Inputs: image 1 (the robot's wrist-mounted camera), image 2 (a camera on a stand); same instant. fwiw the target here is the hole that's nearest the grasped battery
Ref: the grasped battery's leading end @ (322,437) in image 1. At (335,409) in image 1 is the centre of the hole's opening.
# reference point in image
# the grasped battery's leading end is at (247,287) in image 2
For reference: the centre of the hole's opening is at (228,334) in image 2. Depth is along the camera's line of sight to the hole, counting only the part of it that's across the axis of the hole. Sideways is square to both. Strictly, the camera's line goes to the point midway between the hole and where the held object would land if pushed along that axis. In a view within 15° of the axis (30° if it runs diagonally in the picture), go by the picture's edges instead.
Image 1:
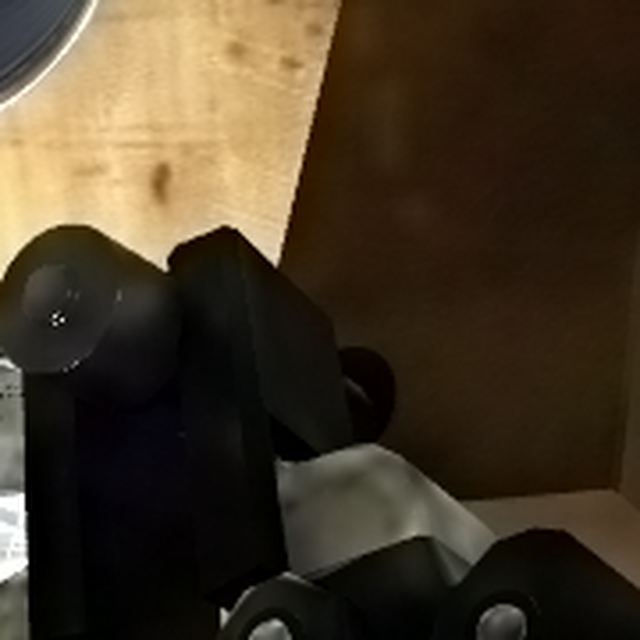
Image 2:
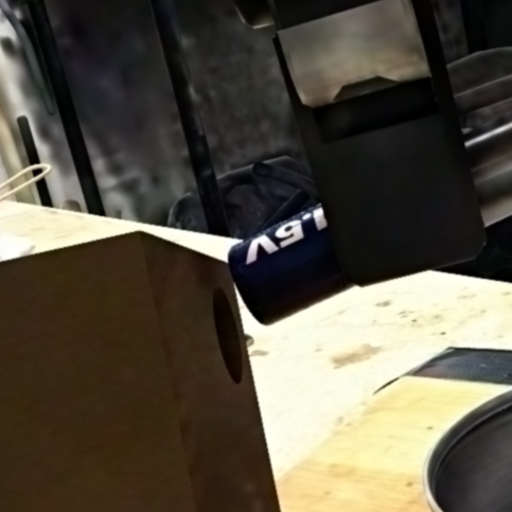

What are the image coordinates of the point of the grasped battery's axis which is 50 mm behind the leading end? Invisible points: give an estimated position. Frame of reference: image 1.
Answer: (46,292)

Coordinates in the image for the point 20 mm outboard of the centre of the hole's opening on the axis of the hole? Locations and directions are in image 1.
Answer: (235,326)

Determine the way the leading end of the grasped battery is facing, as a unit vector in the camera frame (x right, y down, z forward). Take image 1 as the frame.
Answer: [0.46, 0.44, 0.77]

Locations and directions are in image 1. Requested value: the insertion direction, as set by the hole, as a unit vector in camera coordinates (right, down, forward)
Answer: [0.53, 0.60, 0.61]

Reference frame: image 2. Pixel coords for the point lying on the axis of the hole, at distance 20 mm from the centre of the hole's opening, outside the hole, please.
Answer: (347,309)

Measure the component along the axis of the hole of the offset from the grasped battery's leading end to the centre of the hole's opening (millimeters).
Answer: 5 mm

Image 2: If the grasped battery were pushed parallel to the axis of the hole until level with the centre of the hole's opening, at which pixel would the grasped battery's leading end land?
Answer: (215,294)

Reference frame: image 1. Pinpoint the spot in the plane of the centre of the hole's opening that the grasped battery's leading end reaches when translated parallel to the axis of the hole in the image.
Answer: (348,458)

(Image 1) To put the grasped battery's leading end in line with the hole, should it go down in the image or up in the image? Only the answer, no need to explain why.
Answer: up

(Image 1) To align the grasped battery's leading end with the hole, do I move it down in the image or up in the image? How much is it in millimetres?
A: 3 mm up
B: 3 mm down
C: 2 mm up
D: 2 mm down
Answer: A

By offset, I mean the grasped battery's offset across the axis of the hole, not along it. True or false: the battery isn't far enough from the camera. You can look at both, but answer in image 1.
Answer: True

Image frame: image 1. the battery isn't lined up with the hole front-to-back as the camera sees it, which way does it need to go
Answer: back, away from the camera

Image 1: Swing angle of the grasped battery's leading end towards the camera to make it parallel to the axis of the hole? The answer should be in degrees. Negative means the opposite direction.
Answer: 12

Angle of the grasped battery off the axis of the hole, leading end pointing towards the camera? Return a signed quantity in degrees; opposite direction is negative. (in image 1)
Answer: -12

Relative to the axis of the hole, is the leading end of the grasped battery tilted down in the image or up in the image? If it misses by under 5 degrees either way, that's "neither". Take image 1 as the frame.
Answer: up

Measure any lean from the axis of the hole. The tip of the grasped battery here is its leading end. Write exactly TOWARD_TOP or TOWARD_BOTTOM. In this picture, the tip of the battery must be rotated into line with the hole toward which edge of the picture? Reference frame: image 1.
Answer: TOWARD_BOTTOM
